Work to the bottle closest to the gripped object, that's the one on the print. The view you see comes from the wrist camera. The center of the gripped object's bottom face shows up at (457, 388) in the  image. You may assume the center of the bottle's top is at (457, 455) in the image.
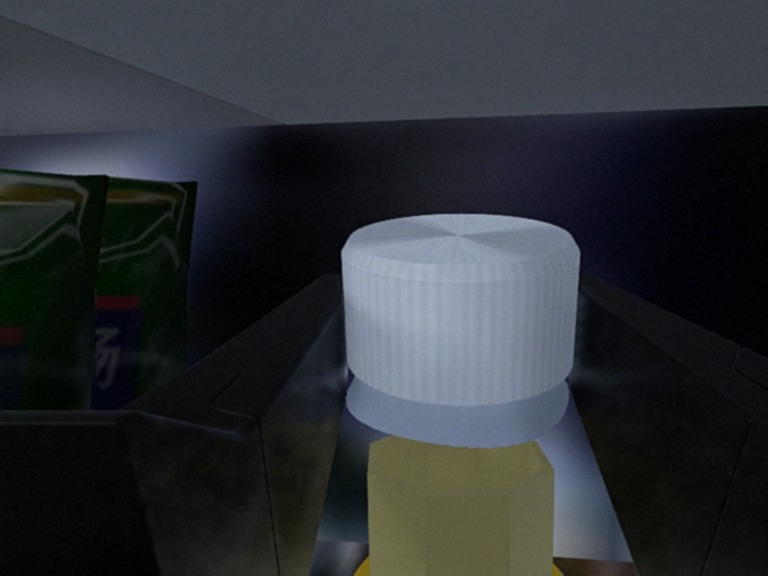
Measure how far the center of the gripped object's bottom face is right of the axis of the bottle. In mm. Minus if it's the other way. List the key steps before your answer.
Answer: Lower end at (457, 388), bottle at (457, 455)
Gap along the axis ≈ 10.4 mm
Pushed straight on, it lands at (457, 447)
Its miss has a component of 0.3 px right
Scale that way ≈ 5.99 px/mm
Offset = 0.3 / 5.99 = 0.1 mm
Final answer: 0.1
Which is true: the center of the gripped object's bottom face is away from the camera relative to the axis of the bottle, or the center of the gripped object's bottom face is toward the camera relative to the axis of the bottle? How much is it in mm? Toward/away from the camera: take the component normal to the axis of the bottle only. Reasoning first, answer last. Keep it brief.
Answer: Lower end at (457, 388), bottle at (457, 455)
Gap along the axis ≈ 10.4 mm
Pushed straight on, it lands at (457, 447)
Its miss has a component of 8.3 px away from the camera
Scale that way ≈ 2.28 px/mm
Offset = 8.3 / 2.28 = 3.6 mm
Final answer: Away, 3.6 mm
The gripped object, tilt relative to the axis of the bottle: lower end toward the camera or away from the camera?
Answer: Away
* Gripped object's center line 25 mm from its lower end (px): (458, 243)
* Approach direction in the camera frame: [0.02, 0.99, 0.13]
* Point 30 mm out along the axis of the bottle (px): (456, 275)
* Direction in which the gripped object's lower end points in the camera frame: [0.03, 0.95, 0.30]
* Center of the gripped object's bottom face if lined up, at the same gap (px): (457, 394)
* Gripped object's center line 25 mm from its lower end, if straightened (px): (457, 239)
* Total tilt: 10°
